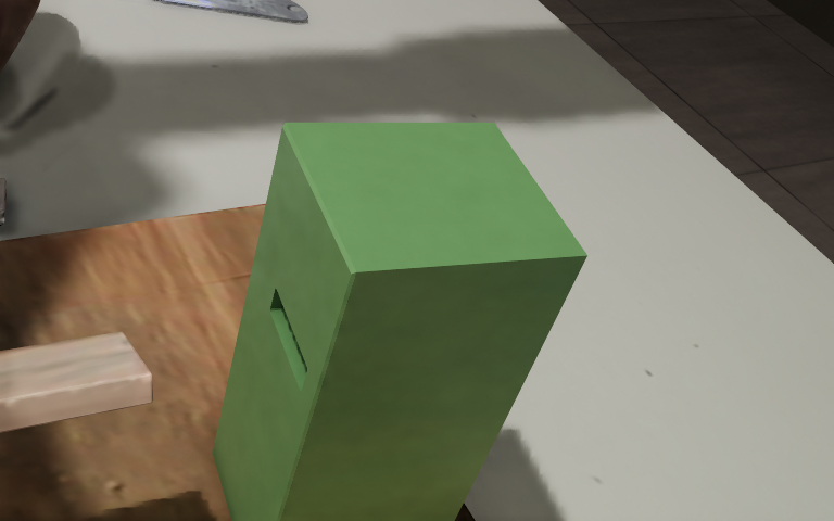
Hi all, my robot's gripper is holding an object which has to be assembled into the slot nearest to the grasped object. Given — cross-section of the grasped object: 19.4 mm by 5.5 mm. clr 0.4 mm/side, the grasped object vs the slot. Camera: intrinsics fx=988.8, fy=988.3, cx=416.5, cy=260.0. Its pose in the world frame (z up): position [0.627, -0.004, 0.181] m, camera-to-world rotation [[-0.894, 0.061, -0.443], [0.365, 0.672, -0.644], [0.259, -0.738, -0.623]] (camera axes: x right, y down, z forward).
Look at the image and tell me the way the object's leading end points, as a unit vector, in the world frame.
[-1.00, -0.07, 0.02]
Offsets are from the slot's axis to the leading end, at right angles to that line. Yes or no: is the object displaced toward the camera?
No
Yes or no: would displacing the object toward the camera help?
Yes
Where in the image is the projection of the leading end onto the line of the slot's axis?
[139, 353]
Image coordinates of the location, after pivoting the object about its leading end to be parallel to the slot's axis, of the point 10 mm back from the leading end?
[76, 372]
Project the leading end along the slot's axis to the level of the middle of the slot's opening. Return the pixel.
[284, 350]
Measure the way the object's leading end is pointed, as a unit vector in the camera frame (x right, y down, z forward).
[0.87, -0.13, 0.48]
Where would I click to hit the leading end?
[138, 365]
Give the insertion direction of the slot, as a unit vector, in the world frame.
[-1.00, 0.00, 0.00]
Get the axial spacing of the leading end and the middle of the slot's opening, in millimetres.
26 mm
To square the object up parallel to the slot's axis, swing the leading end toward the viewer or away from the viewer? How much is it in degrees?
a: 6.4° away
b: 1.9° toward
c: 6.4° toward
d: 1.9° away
b
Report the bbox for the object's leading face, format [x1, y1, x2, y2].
[122, 330, 154, 404]
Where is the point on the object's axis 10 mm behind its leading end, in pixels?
[77, 376]
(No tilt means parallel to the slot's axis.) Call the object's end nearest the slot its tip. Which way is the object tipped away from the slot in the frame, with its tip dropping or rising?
rising
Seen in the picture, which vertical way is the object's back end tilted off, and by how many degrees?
Down, 4.0°
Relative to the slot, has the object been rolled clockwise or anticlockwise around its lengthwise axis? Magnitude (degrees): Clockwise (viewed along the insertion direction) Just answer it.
Anticlockwise, 25.0°
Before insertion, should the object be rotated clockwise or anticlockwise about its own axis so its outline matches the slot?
Clockwise
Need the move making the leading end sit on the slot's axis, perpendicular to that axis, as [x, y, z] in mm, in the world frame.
[0.0, 0.1, 3.1]
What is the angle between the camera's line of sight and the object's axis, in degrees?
78.0°
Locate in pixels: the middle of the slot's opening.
[287, 338]
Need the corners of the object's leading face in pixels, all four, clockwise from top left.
[122, 330], [152, 373], [154, 404], [124, 358]
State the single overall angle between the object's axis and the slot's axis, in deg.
4.4°
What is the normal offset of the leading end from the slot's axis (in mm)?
3 mm
